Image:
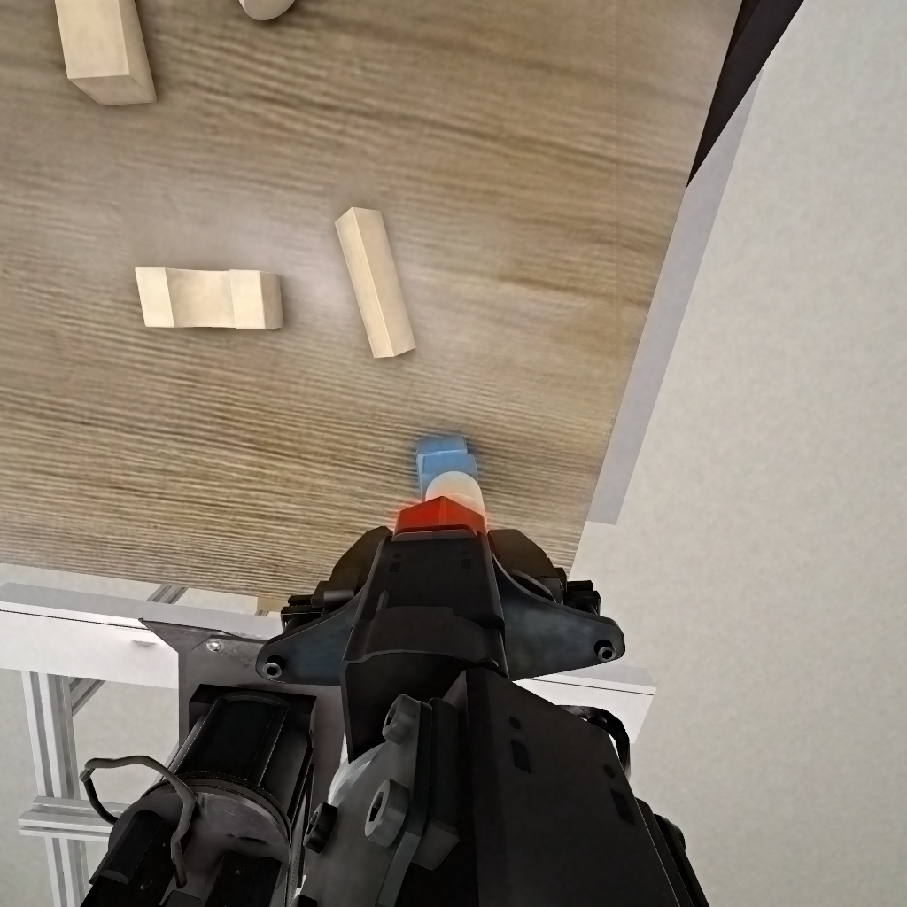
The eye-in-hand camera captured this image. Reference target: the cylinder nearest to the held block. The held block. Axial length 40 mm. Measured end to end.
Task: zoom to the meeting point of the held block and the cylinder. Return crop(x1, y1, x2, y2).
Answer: crop(370, 460, 530, 620)
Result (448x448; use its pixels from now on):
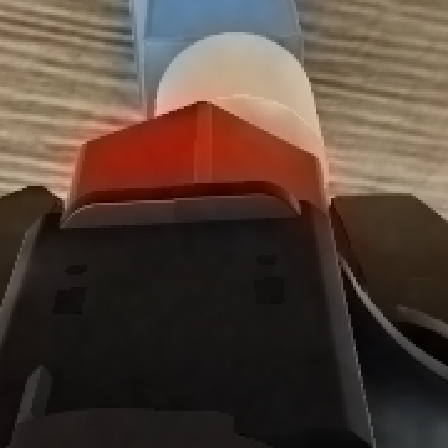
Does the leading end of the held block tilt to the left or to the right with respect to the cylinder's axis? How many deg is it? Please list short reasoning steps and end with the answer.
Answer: Leading end at (206, 210)
10 mm back along its center line: (205, 242)
If it were straight, that would be at (206, 242)
The difference has a component of 0.9 px to the left
At about 6.5 px/mm, that's 0.9 / 6.5 = 0.1 mm
Its tail end leans asin(0.1 / 10) = 1° that way, so its leading end points to the right
=> right, 1°
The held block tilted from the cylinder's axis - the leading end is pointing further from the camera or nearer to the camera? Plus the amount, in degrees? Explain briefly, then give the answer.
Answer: Leading end at (206, 210)
10 mm back along its center line: (205, 242)
If it were straight, that would be at (206, 242)
The difference has a component of 0.5 px further from the camera
At about 5.72 px/mm, that's 0.5 / 5.72 = 0.1 mm
Its tail end leans asin(0.1 / 10) = 1° that way, so its leading end points nearer to the camera
=> nearer, 1°
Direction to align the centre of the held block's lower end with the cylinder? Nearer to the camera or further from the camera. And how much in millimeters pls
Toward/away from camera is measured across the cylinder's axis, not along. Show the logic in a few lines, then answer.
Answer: Leading end at (206, 210), cylinder at (239, 178)
Gap along the axis ≈ 2.1 mm
Pushed straight on, it lands at (206, 204)
Its miss has a component of 24.9 px further from the camera
Scale that way ≈ 5.5 px/mm
Offset = 24.9 / 5.5 = 4.5 mm
=> nearer, 4.5 mm
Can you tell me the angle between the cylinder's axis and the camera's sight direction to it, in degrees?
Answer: 27°
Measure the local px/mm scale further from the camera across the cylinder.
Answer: 5.5
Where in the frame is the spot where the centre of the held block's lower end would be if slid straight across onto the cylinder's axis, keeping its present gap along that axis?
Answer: (240, 184)
